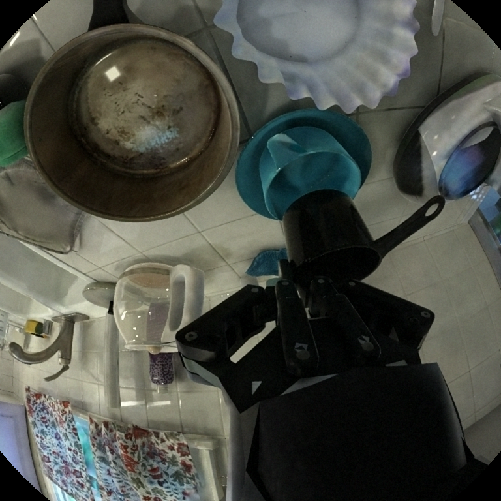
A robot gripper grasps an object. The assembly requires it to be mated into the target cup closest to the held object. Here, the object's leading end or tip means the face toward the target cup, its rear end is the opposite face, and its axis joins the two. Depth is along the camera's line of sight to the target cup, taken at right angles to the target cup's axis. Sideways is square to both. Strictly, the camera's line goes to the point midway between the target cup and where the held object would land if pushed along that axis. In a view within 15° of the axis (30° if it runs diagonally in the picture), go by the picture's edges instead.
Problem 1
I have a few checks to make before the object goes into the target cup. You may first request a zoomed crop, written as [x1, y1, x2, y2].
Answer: [220, 90, 430, 300]
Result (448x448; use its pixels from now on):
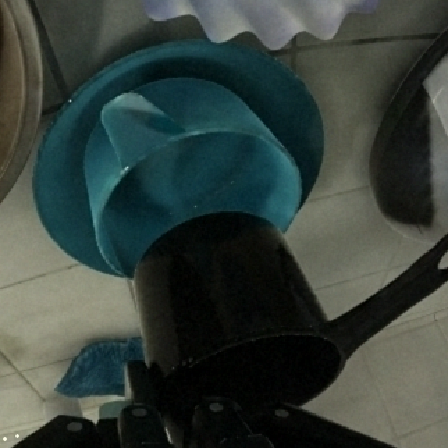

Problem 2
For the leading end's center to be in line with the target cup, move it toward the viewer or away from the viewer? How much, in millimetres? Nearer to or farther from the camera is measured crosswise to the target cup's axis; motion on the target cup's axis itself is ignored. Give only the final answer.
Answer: toward, 15 mm

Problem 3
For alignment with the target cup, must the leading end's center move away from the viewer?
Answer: no

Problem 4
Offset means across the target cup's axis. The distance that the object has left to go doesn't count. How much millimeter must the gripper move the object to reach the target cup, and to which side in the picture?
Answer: 6 mm to the right

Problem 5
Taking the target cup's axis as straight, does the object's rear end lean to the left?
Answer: yes

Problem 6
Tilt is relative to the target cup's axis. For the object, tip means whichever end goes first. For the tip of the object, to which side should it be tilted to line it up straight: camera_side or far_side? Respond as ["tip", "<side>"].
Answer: ["tip", "camera_side"]

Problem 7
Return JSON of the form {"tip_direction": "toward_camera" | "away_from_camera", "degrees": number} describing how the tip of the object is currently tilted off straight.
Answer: {"tip_direction": "away_from_camera", "degrees": 3.8}
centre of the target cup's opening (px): x=204, y=219
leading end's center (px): x=210, y=267
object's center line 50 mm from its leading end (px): x=243, y=366
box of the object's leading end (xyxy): [134, 208, 283, 315]
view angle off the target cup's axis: 49.4°
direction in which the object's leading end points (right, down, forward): [-0.08, -0.83, 0.55]
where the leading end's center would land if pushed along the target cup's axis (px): x=200, y=243
